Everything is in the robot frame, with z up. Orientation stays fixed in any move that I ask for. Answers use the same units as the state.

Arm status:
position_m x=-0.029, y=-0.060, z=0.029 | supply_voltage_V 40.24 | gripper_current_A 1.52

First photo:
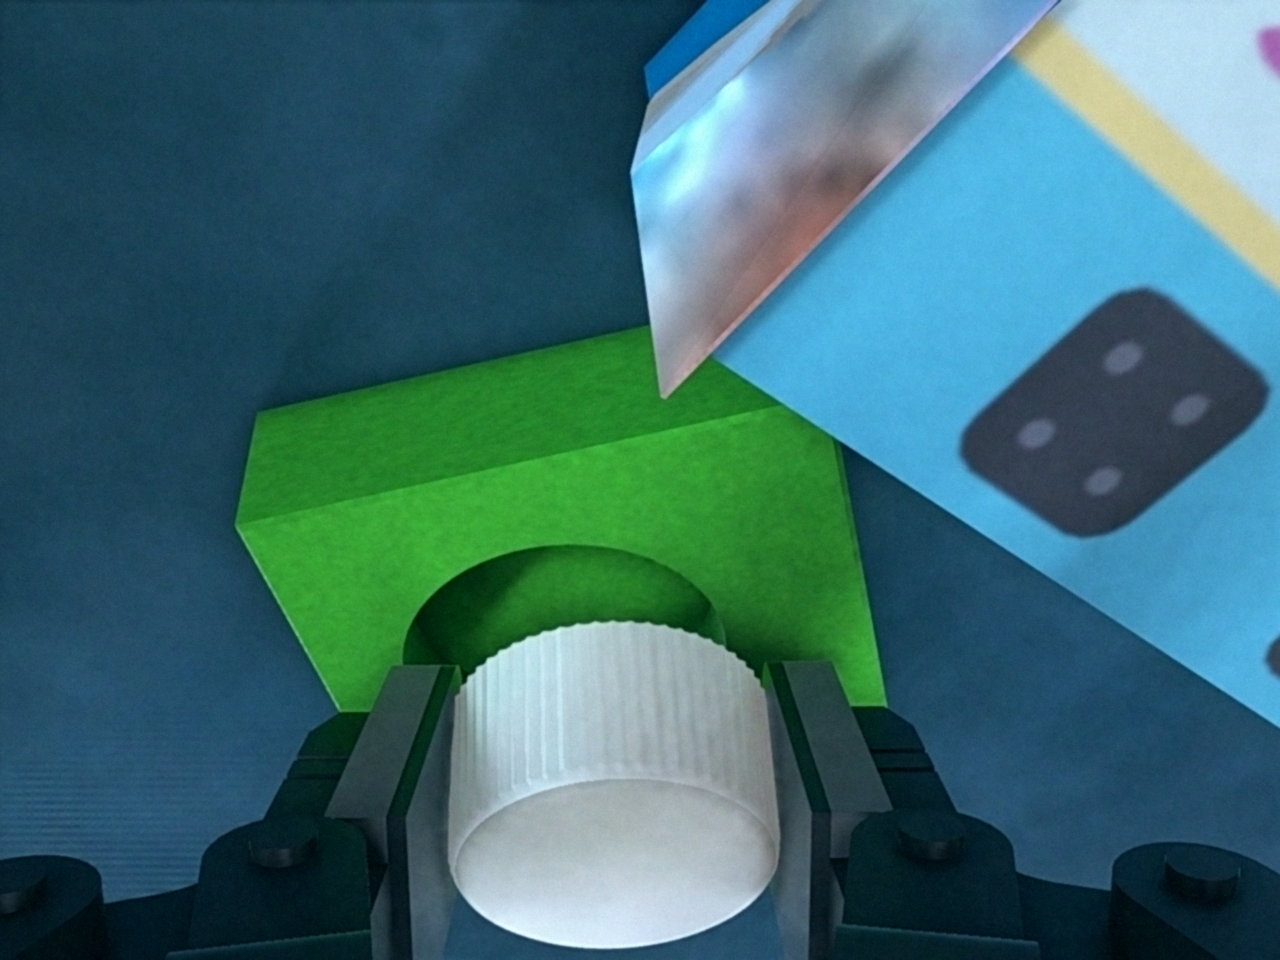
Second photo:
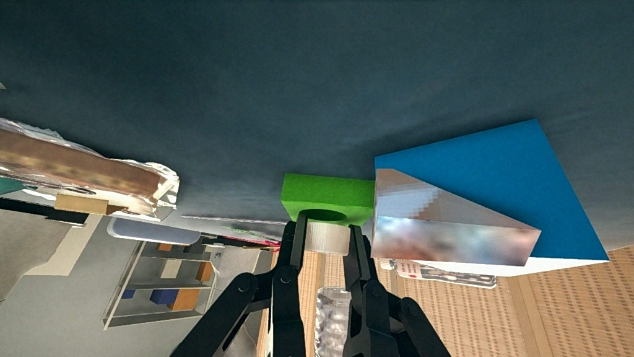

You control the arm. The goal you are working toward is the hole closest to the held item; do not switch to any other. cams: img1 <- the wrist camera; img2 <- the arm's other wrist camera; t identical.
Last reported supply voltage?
40.24 V
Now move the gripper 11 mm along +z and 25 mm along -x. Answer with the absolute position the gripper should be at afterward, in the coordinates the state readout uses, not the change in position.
x=-0.054, y=-0.060, z=0.040
